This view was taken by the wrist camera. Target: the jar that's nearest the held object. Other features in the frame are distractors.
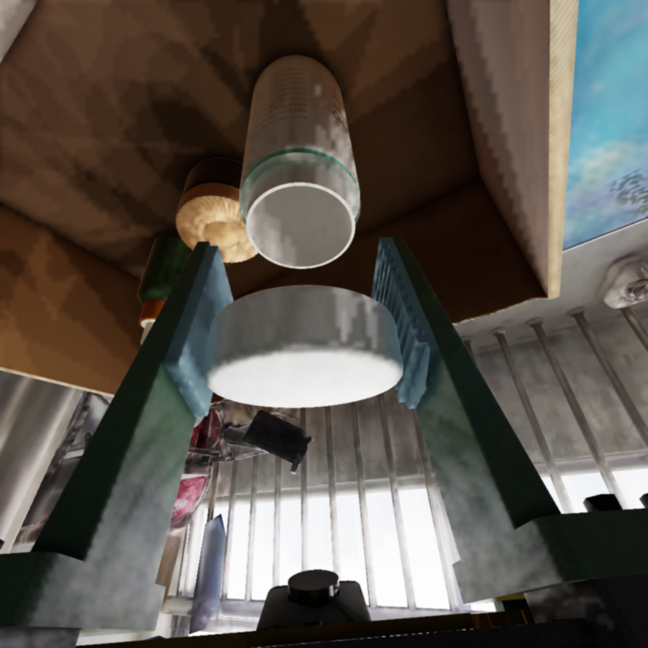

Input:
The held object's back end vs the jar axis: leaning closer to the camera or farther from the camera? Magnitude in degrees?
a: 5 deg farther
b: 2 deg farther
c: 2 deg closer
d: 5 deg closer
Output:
a

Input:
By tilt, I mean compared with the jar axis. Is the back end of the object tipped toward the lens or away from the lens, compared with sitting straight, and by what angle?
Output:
Away from the lens, 5°

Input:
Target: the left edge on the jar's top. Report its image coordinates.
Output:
(246, 232)

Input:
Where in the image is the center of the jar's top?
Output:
(301, 231)

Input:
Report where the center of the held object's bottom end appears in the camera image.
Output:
(304, 333)

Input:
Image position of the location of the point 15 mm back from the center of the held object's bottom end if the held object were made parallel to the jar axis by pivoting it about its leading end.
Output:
(305, 383)

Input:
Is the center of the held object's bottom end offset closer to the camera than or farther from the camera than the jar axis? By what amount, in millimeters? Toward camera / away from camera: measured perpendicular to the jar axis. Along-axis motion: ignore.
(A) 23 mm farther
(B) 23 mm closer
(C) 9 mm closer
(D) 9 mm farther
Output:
C

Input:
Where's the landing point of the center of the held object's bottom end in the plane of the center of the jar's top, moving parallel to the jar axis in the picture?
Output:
(301, 213)

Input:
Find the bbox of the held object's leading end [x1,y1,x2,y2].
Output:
[210, 281, 394, 364]

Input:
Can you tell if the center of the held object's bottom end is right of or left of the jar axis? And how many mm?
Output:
0 mm

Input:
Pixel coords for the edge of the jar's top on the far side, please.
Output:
(302, 269)

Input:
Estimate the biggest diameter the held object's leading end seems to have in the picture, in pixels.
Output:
183 px

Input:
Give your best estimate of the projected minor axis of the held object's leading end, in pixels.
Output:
82 px
